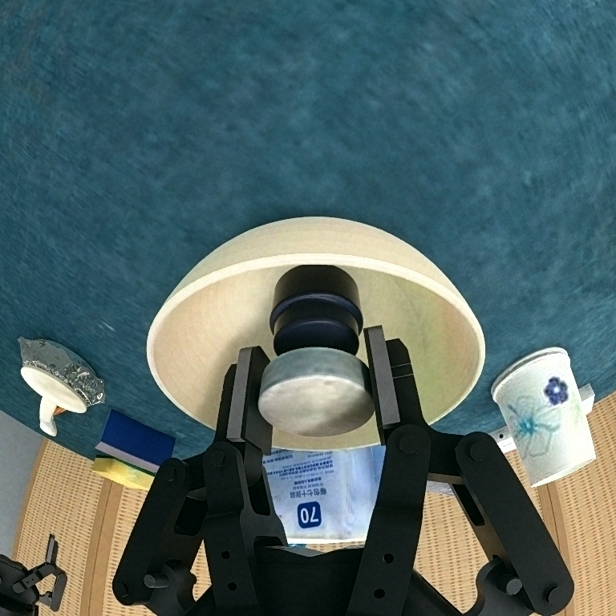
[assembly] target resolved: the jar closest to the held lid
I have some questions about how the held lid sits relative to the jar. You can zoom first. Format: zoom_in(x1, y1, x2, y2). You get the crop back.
zoom_in(250, 290, 440, 480)
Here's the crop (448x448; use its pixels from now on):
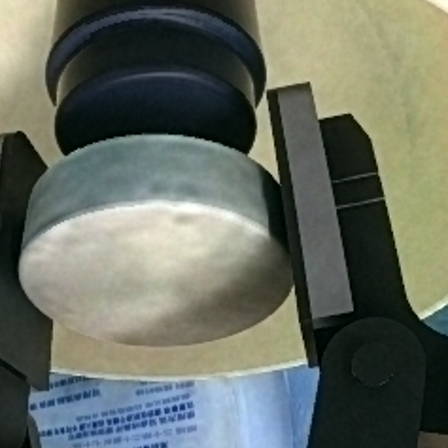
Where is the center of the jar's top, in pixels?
[155, 142]
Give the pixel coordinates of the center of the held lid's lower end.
[157, 219]
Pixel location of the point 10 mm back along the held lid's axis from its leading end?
[156, 274]
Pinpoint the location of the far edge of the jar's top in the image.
[154, 198]
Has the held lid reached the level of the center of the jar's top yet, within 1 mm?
No
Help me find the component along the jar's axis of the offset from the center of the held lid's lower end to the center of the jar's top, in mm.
15.3 mm
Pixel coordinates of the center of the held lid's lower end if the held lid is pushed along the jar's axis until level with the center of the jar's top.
[158, 141]
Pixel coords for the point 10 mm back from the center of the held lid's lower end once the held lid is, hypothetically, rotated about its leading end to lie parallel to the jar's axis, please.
[157, 277]
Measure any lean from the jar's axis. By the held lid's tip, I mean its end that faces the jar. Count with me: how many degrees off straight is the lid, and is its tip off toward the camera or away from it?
5 degrees, away from the camera.
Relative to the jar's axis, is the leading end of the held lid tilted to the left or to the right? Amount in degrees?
Right, 1°
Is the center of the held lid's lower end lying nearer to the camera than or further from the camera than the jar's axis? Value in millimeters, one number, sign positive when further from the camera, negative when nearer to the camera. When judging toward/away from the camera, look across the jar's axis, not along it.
-0.4
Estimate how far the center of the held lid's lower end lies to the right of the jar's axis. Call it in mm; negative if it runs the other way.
+0.5
